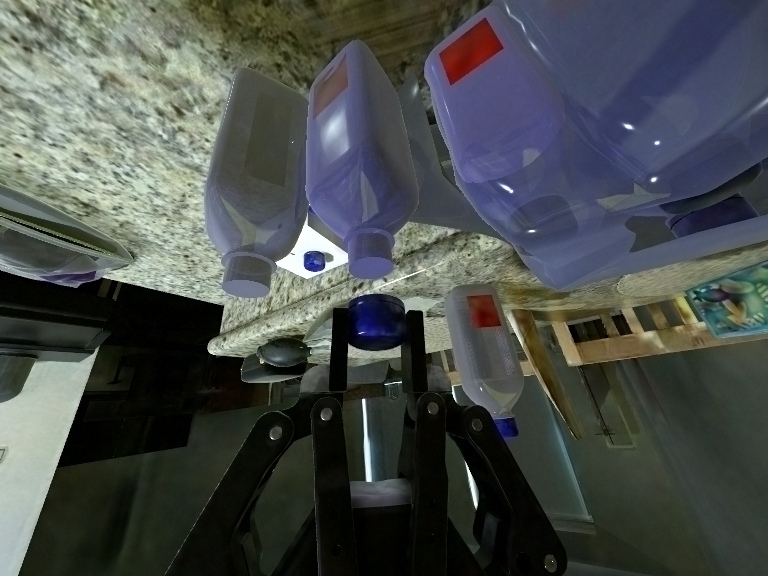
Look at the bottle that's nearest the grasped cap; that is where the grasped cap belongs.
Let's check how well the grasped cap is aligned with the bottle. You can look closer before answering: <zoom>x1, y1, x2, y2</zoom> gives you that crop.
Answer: <zoom>310, 230, 450, 370</zoom>
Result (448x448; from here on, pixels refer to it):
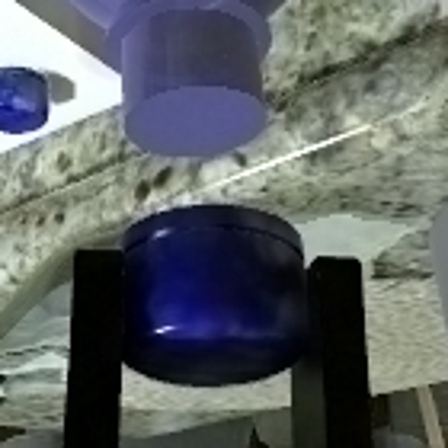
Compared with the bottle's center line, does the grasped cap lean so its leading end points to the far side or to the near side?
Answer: far side
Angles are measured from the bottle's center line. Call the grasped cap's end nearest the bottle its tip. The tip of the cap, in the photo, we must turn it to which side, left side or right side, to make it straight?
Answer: left
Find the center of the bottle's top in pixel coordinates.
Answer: (195, 125)
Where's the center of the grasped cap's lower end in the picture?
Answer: (210, 250)
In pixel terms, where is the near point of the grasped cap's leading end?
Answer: (206, 203)
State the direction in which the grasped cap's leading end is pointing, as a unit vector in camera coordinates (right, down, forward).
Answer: [-0.03, -0.85, 0.52]
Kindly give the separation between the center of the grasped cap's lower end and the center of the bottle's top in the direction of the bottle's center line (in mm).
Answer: 25.1 mm
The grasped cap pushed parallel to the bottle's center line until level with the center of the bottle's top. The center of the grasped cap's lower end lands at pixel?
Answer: (197, 118)
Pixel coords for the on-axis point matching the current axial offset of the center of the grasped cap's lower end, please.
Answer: (208, 255)
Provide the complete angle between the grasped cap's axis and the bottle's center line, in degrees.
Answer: 7.8 degrees
